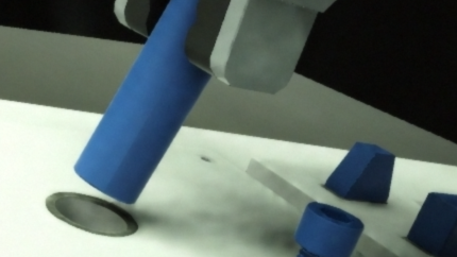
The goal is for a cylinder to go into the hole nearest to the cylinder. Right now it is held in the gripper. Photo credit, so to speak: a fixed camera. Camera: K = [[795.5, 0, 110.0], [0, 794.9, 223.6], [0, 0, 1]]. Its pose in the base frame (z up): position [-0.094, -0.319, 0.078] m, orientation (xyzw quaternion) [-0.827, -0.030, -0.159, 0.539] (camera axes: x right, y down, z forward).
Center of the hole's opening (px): (91, 213)

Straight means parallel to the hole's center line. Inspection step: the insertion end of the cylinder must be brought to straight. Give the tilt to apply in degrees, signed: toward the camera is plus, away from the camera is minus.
-9°
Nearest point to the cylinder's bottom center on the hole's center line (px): (99, 190)

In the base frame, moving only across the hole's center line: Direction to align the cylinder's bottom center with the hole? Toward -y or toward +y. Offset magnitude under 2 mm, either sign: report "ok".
-y

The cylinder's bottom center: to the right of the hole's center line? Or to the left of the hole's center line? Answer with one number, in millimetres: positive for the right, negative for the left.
0.6

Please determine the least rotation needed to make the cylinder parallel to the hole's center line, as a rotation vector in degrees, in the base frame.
[6, -14, 0]

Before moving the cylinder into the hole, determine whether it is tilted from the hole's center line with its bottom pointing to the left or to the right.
Left
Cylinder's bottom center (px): (103, 186)
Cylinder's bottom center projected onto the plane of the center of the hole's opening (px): (96, 209)
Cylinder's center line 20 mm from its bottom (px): (148, 108)
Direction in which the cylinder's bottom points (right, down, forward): [-0.50, 0.84, 0.20]

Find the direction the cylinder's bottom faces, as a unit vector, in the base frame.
[-0.24, -0.11, -0.96]

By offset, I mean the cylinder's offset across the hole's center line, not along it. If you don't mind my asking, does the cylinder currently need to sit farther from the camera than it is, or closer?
closer

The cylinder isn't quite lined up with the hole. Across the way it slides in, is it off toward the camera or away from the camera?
away

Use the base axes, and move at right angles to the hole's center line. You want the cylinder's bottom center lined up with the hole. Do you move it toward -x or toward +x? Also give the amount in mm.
-x, 1.3 mm
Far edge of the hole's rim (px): (96, 200)

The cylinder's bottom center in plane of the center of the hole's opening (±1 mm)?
No
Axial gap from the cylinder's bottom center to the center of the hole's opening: 5.7 mm
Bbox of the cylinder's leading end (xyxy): [72, 167, 134, 205]
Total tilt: 15 degrees
